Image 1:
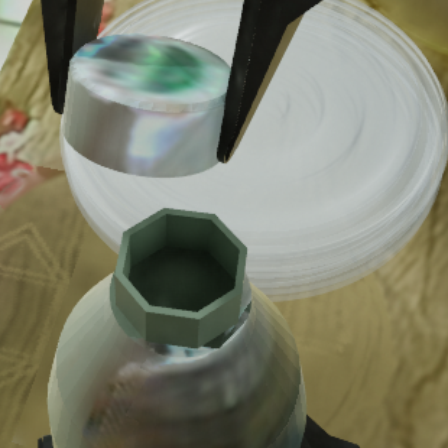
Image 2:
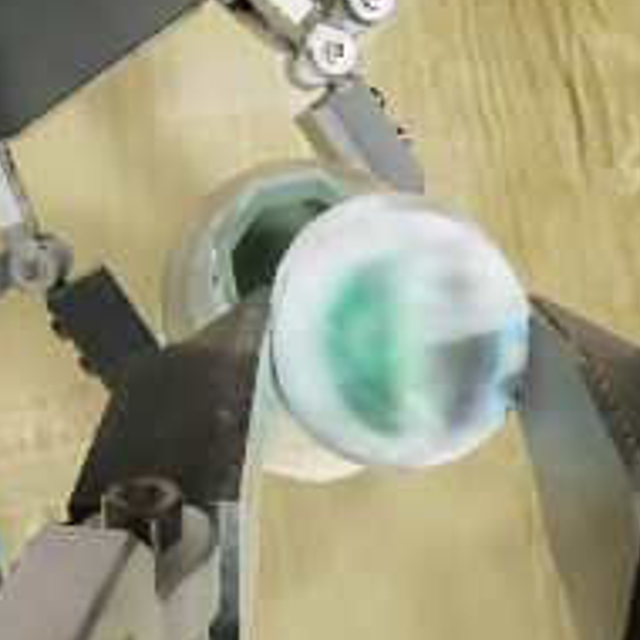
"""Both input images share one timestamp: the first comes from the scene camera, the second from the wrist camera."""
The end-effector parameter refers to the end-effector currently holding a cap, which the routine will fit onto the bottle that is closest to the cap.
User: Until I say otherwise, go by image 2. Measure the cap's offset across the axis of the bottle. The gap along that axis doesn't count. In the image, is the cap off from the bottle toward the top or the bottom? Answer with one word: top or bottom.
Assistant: bottom
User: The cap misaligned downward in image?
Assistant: Yes
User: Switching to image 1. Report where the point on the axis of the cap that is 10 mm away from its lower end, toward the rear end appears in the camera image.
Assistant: [151, 88]
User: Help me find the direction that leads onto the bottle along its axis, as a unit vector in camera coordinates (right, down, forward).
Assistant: [0.10, 0.60, 0.79]
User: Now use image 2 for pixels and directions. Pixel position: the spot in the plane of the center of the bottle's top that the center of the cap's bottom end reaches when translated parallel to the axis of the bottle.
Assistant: [382, 333]
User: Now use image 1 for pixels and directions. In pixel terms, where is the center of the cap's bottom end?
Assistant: [143, 138]
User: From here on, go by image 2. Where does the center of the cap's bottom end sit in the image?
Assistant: [391, 314]
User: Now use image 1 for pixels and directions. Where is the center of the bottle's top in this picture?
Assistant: [181, 261]
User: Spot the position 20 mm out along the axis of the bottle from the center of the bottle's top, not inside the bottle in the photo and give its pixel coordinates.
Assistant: [183, 197]
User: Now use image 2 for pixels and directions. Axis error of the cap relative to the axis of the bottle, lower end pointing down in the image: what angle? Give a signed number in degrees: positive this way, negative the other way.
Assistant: -24
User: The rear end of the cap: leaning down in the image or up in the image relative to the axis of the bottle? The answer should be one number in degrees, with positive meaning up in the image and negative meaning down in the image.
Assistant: -24
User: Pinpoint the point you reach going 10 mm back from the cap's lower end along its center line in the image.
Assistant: [397, 338]
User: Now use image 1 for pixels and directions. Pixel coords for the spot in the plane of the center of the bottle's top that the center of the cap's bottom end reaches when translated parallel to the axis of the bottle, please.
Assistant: [143, 198]
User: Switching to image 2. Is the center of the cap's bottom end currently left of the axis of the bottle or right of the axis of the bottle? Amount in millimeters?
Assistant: Right, 11 mm
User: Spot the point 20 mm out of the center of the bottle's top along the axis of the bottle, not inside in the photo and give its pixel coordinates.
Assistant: [298, 221]
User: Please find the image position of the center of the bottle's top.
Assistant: [300, 253]
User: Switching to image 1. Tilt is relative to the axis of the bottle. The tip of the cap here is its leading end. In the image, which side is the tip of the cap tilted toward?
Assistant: Left
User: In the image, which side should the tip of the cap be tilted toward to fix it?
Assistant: Right
